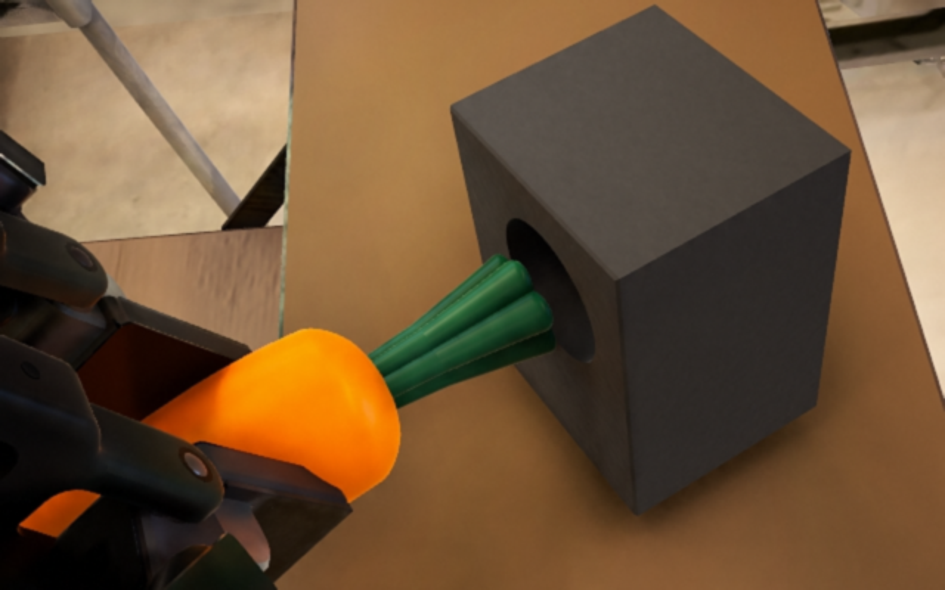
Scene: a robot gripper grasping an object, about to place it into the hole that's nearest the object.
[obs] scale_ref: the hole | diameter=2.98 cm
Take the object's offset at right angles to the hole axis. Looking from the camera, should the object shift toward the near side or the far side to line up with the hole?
Far side
